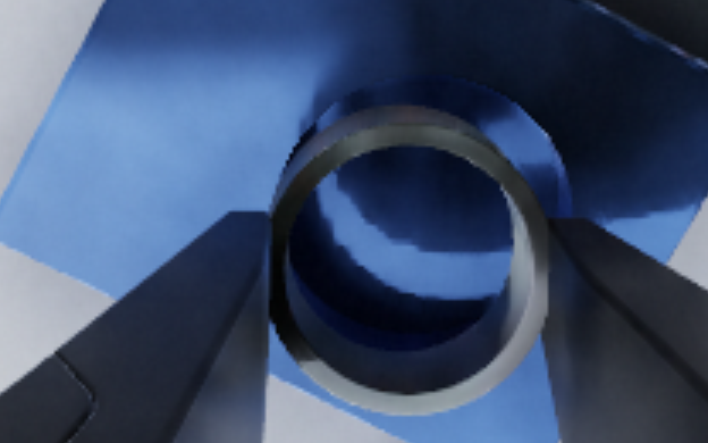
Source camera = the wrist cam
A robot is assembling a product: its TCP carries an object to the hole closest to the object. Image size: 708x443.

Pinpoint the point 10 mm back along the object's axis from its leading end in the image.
x=408, y=268
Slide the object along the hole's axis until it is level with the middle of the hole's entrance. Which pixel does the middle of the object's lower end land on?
x=397, y=226
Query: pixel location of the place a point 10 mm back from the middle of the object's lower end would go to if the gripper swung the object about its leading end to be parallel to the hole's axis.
x=411, y=282
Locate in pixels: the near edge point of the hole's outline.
x=384, y=80
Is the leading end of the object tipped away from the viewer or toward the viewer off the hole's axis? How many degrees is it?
8° away
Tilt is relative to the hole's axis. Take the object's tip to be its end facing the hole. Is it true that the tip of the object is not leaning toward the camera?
Yes
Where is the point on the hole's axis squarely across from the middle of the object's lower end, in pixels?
x=426, y=232
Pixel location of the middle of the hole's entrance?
x=423, y=220
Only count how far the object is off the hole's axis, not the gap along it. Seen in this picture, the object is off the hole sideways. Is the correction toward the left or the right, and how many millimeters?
Toward the right, 2.7 mm
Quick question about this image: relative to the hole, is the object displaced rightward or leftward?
It's displaced leftward.
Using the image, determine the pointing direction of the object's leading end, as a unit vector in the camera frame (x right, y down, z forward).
[0.00, -0.01, 1.00]
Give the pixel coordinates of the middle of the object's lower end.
x=400, y=238
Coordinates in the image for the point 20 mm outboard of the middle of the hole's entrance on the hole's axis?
x=451, y=312
